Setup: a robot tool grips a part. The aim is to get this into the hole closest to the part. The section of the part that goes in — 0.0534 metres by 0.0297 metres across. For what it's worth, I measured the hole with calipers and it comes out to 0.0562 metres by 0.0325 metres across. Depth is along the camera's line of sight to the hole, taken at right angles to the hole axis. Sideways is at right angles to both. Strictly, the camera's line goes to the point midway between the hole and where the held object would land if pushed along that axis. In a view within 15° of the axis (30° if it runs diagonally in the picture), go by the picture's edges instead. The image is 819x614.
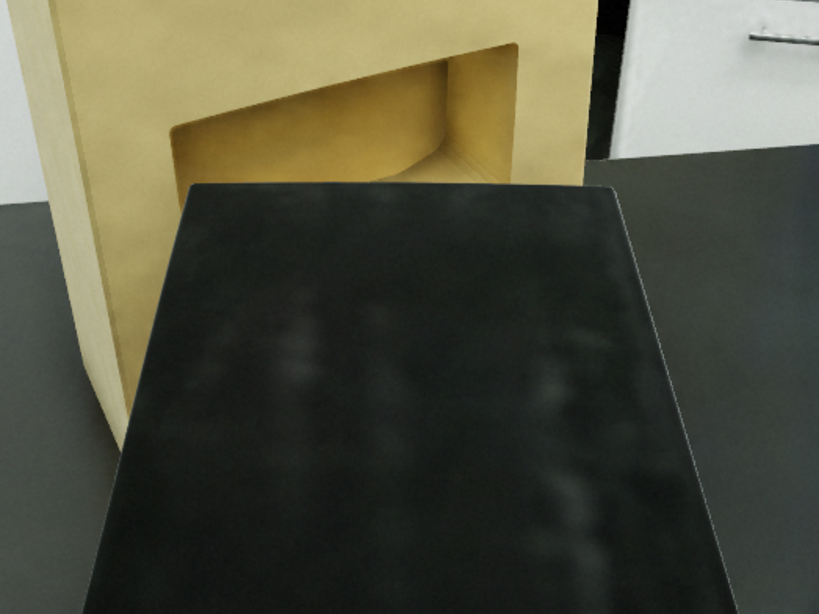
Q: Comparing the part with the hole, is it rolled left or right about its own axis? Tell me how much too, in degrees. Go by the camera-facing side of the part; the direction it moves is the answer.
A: 1° right

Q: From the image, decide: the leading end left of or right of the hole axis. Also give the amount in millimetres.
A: 5.0 mm left

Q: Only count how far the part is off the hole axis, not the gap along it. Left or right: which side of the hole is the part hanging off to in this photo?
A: left

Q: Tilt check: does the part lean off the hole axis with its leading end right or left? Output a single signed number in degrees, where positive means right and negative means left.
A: +23

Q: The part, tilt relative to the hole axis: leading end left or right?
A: Right

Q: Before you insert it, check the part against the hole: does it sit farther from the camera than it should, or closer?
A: Closer

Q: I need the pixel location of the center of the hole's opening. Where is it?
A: (356, 175)

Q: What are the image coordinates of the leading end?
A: (398, 273)

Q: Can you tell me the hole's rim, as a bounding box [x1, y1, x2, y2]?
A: [167, 39, 518, 311]

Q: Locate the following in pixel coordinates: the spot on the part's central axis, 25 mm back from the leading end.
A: (398, 402)

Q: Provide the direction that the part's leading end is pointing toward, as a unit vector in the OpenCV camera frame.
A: [0.05, -0.57, 0.82]

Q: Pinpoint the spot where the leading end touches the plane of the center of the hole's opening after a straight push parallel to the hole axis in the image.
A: (315, 179)

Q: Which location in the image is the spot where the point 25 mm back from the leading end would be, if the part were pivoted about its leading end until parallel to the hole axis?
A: (495, 384)
